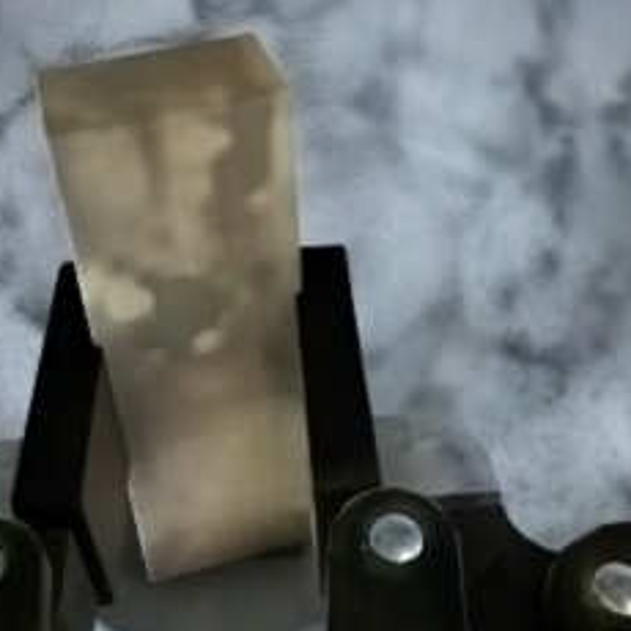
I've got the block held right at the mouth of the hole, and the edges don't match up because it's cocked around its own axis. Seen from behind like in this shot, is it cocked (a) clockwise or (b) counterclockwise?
b
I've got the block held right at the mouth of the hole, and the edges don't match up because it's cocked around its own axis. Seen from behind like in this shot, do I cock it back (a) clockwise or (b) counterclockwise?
a
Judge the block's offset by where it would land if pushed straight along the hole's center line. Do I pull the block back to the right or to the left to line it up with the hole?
left
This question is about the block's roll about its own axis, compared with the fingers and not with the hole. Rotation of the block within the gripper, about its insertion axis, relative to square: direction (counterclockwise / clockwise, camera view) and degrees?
counterclockwise, 14°
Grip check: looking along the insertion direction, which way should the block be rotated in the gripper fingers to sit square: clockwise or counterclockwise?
Clockwise
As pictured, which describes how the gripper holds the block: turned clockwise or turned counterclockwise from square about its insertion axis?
It's held turned counterclockwise from square.
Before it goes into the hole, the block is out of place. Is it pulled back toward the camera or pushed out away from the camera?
Pulled back
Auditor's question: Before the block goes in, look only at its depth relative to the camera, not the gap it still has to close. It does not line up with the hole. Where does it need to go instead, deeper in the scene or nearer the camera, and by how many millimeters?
Deeper in the scene, 3 mm
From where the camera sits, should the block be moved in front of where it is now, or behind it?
behind
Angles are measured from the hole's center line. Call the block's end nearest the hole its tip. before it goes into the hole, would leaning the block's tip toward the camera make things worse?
no
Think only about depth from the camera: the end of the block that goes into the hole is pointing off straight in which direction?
Away from the camera
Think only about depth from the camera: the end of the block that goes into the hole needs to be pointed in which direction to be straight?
Toward the camera
